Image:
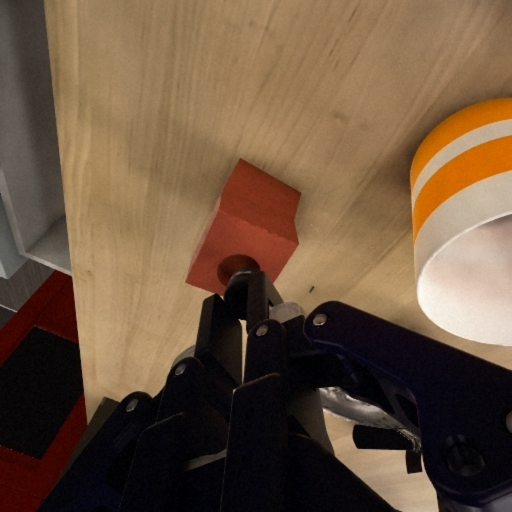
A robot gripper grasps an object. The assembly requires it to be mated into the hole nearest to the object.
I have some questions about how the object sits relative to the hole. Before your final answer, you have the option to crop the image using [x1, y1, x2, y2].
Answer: [200, 200, 320, 320]
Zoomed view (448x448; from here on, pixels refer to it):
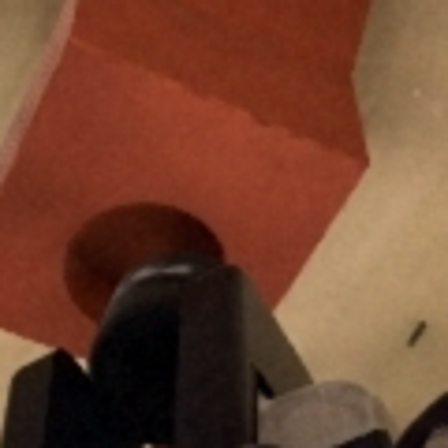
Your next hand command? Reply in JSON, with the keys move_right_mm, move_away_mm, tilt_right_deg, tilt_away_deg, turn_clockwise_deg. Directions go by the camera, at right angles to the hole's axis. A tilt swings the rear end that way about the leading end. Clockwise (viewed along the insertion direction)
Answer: {"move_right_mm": -5.6, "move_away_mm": 2.1, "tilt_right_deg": 6, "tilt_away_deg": 14, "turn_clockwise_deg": 0}
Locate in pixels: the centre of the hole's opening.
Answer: (145, 272)
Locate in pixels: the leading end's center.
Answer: (184, 323)
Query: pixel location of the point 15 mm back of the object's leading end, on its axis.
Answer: (170, 374)
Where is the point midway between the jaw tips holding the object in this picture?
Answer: (165, 372)
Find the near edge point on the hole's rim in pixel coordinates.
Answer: (147, 202)
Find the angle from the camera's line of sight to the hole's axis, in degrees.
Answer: 36 deg
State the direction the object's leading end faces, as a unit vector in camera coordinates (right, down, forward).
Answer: [0.09, -0.32, 0.94]
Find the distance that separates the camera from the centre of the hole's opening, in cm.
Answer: 17.6 cm
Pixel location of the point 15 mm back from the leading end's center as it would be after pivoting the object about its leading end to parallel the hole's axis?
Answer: (182, 400)
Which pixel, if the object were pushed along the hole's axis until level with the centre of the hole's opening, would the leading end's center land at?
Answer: (185, 262)
